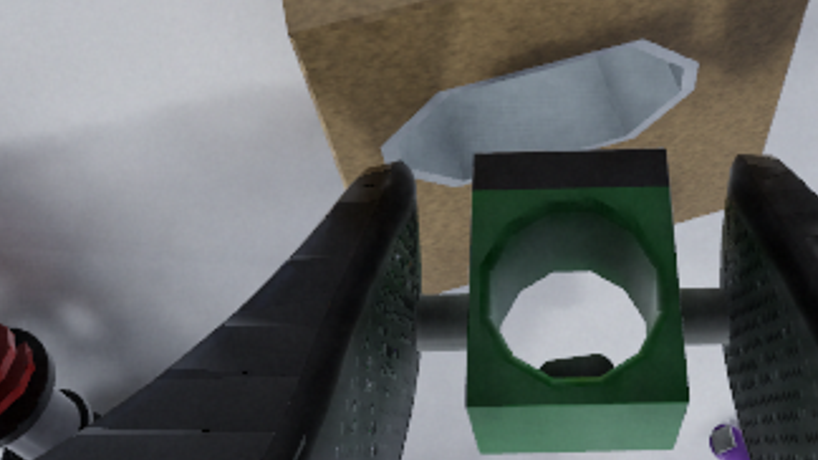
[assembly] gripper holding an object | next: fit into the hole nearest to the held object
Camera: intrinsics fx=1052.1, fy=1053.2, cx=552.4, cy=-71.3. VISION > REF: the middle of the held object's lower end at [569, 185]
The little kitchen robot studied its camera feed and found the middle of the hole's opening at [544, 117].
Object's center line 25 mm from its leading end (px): [576, 406]
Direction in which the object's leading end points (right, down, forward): [-0.02, -0.78, 0.62]
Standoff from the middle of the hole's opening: 10 mm
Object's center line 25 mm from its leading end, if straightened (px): [638, 394]
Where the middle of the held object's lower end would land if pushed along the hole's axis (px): [546, 115]
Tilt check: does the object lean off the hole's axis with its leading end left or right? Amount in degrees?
Right, 15°
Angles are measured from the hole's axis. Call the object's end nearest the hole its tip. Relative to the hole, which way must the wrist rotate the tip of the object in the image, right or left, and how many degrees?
Left, 15 degrees
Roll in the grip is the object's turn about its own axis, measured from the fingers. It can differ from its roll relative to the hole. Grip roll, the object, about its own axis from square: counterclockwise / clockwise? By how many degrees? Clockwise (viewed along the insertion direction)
Counterclockwise, 1°
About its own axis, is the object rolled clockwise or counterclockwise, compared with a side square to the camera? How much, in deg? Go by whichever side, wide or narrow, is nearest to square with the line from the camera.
Clockwise, 1°
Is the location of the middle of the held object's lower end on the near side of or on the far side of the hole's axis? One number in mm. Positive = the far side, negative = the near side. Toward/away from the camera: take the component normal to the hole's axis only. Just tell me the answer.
0
